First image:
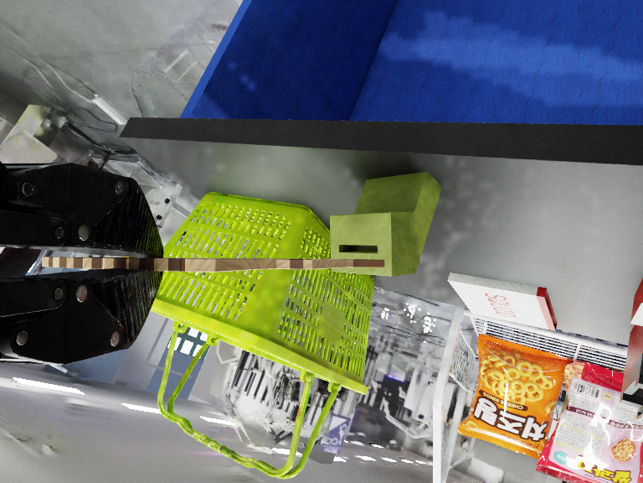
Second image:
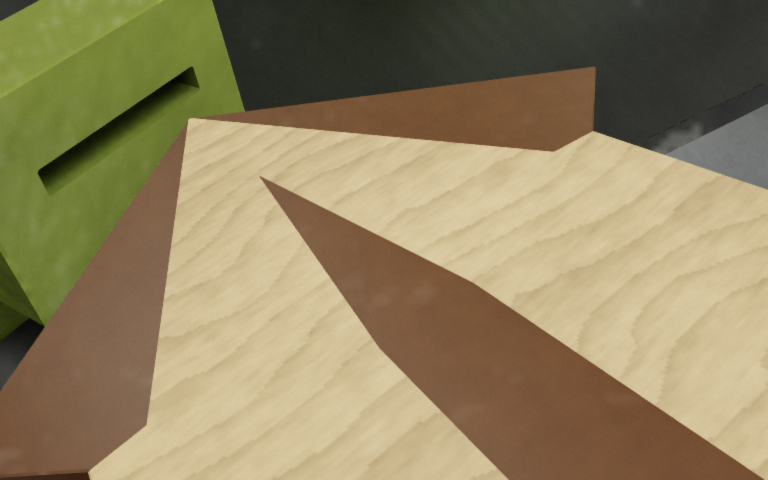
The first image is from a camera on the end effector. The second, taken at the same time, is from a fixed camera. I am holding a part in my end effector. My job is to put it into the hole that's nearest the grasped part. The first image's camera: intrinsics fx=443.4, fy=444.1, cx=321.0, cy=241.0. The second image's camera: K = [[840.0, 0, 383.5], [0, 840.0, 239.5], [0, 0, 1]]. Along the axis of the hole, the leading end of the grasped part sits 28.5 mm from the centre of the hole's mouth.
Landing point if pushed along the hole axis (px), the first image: (359, 259)
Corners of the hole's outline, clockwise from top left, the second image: (36, 171), (192, 65), (200, 90), (49, 196)
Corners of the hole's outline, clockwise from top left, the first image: (338, 244), (377, 245), (377, 253), (339, 252)
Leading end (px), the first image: (335, 262)
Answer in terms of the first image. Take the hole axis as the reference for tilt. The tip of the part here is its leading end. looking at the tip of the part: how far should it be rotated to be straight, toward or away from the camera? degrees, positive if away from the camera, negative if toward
-16°
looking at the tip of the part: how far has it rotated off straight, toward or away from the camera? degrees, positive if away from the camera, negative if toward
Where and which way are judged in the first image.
+16°
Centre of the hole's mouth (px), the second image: (125, 127)
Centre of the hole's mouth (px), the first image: (357, 249)
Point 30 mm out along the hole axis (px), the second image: (220, 159)
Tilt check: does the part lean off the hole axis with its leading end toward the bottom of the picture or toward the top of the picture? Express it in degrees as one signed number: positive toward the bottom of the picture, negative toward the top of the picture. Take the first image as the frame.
+3
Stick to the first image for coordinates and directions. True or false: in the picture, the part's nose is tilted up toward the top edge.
False
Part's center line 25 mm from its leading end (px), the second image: (261, 186)
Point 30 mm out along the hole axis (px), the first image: (331, 251)
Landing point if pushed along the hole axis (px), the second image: (101, 99)
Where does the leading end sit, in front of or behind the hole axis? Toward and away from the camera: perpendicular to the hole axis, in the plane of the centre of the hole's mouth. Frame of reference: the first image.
In front
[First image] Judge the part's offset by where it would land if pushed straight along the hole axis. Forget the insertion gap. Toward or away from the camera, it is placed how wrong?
Too much toward the camera
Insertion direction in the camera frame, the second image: [-0.81, -0.29, 0.52]
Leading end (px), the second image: (192, 128)
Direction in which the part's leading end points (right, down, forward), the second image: [-0.63, -0.49, 0.60]
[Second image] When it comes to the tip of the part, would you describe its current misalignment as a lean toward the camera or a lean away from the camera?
Away
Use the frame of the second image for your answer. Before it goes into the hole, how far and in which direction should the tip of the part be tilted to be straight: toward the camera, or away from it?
8° toward the camera
